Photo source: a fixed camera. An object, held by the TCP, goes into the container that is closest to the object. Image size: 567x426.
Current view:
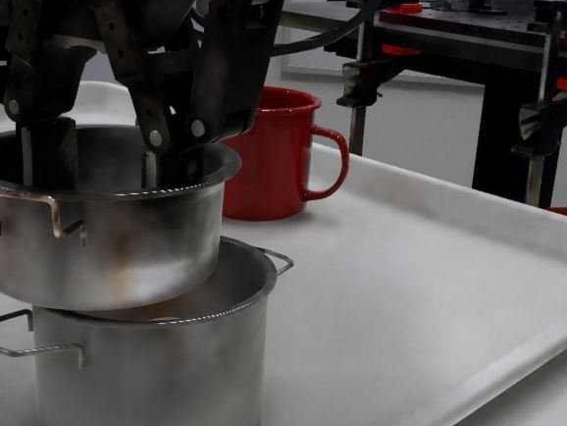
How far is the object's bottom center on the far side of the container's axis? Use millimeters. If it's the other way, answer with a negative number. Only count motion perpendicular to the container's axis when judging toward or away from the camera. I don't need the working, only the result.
-0.5
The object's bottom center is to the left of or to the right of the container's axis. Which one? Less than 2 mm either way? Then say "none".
left
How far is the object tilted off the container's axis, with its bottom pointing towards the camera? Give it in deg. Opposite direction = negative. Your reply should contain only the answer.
0
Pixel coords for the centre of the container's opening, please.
(154, 269)
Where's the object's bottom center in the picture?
(104, 267)
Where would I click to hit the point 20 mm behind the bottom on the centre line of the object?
(103, 218)
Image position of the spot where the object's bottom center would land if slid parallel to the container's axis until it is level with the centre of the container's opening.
(104, 271)
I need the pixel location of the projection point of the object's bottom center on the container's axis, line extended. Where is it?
(153, 265)
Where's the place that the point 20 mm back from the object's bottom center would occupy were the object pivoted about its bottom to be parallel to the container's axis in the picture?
(103, 218)
